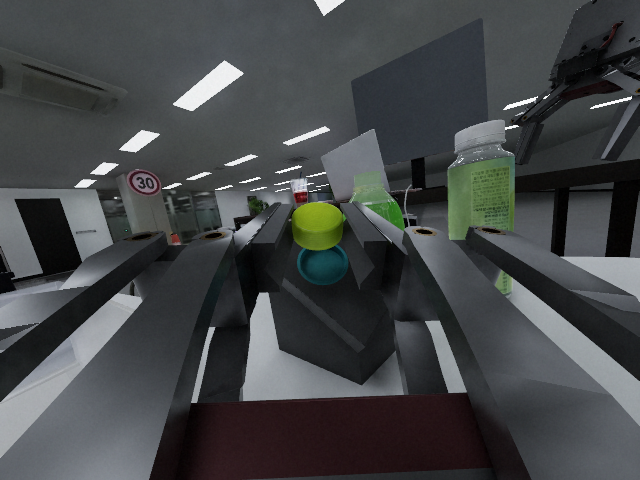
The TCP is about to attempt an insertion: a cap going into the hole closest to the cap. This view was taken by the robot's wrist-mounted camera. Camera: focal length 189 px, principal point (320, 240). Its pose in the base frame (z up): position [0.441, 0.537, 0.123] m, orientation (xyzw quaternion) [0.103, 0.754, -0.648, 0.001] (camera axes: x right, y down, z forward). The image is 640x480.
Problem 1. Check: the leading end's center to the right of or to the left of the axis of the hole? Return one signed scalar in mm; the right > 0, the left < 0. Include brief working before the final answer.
Leading end at (317, 232), hole at (322, 261)
Gap along the axis ≈ 31.1 mm
Pushed straight in, it lands at (317, 259)
Its miss has a component of 5.0 px to the left
Scale that way ≈ 1.35 px/mm
Offset = 5.0 / 1.35 = 3.7 mm
Answer: -3.7

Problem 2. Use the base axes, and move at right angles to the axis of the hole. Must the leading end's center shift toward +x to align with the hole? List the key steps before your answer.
Move to the right ≈ 3.7 mm, along [-0.98, 0.16, -0.15]
Move away from the viewer ≈ -1.6 mm, along [-0.22, -0.71, 0.67]
x: 3.7 × -0.98 + -1.6 × -0.22 = -3.3 mm
Answer: No

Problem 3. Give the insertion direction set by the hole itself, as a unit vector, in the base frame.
[0.00, -0.69, -0.72]

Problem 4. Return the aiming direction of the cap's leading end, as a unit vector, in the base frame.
[0.02, -0.58, -0.82]

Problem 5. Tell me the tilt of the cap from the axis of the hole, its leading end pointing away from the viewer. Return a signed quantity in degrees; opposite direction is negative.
-8

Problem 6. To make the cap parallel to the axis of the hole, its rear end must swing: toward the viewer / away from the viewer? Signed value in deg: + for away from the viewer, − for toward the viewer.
-8
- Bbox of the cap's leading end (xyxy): [292, 217, 342, 250]
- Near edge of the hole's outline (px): (322, 282)
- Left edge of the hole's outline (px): (299, 260)
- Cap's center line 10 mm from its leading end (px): (317, 219)
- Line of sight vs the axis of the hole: 31°
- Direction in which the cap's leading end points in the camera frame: [0.01, 0.72, 0.69]
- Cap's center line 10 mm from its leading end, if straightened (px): (317, 221)
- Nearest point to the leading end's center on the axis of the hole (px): (323, 234)
